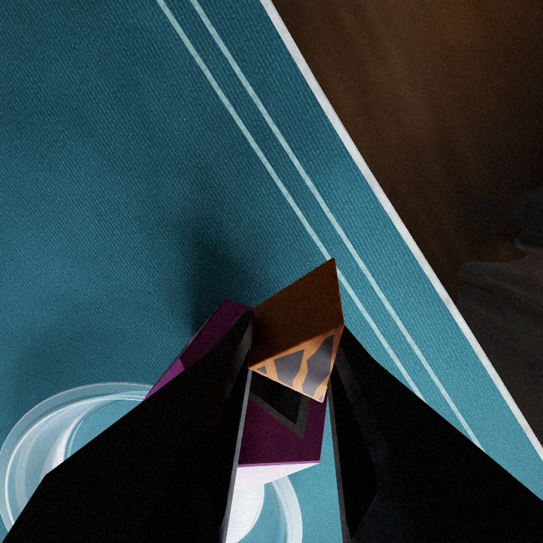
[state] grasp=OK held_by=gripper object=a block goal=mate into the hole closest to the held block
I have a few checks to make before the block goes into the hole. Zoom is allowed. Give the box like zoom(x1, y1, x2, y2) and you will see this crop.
zoom(150, 160, 460, 470)
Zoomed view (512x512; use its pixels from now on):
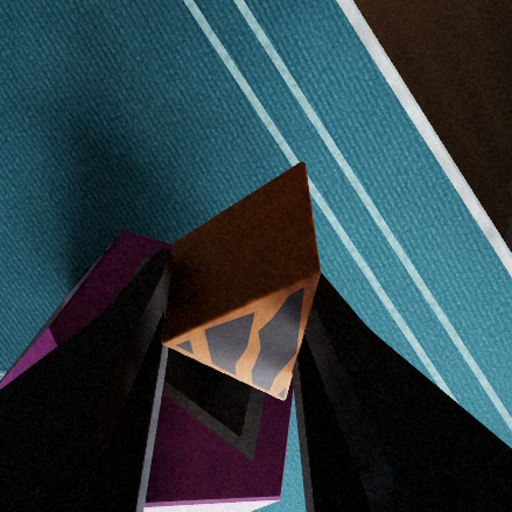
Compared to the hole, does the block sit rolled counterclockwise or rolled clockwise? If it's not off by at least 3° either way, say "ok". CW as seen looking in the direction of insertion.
counterclockwise
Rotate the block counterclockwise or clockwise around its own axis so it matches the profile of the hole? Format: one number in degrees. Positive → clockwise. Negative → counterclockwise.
20
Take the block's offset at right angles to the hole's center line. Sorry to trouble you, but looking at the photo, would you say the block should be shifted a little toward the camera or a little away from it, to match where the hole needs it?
away
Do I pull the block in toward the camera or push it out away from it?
Push it out away from the camera, 4.1 mm.
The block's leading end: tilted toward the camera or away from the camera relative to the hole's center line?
toward
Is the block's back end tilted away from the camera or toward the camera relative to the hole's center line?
away
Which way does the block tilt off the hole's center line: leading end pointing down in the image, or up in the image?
up
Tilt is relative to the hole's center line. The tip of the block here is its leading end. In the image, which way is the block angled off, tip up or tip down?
Tip up
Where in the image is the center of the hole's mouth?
(194,349)
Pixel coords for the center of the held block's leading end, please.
(227,321)
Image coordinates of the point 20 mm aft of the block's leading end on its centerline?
(289,294)
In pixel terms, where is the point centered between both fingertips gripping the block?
(231,270)
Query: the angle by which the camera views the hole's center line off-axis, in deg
44
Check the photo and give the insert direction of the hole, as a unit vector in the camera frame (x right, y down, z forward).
[-0.57, 0.62, 0.53]
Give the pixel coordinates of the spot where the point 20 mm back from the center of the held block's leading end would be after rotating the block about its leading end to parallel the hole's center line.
(279,281)
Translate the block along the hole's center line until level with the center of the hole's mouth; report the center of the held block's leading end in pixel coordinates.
(184,354)
